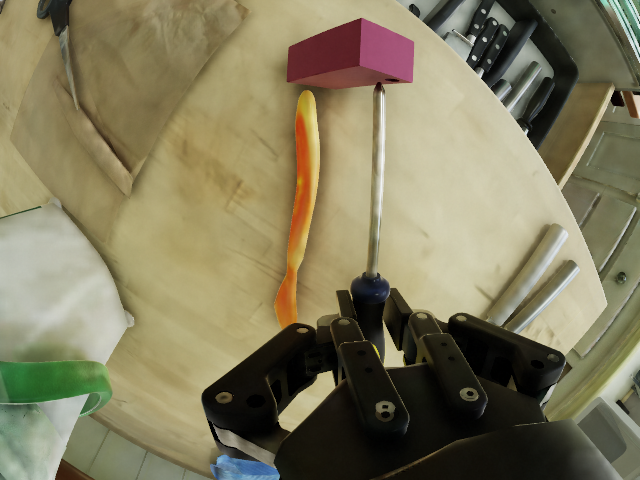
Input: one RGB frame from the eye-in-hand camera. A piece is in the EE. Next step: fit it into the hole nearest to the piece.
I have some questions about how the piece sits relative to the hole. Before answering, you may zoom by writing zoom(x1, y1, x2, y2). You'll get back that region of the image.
zoom(320, 40, 420, 140)
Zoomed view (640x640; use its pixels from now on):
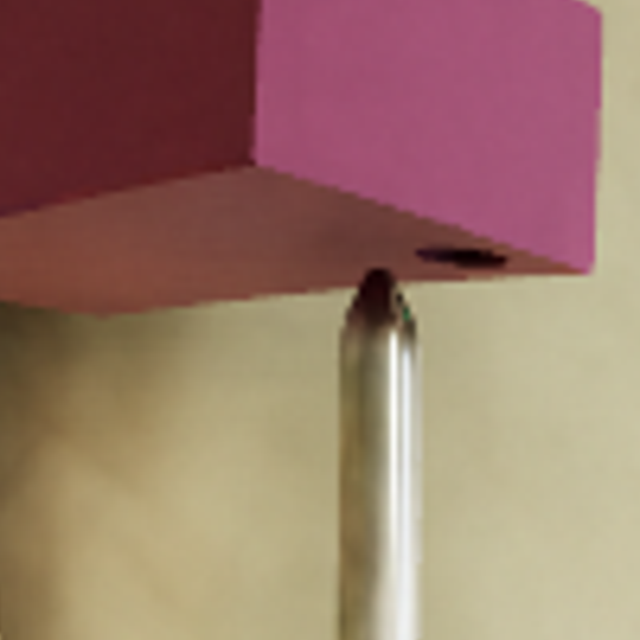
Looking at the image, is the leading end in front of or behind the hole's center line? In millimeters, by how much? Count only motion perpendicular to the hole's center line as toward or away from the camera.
Unclear from this view: probably between 9 mm in front and 2 mm behind. A closer look or another angle would help.
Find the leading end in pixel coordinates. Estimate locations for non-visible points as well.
[379, 270]
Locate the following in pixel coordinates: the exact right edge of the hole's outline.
[509, 262]
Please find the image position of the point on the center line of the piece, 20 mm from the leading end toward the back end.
[378, 533]
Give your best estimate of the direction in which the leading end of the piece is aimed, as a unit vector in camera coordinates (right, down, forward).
[-0.01, -0.94, -0.35]
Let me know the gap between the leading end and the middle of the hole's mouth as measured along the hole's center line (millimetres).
2 mm
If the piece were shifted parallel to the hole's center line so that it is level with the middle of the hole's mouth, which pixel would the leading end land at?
[380, 249]
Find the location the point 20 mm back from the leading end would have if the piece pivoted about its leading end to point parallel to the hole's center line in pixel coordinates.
[362, 532]
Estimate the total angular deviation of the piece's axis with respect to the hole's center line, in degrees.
3 deg
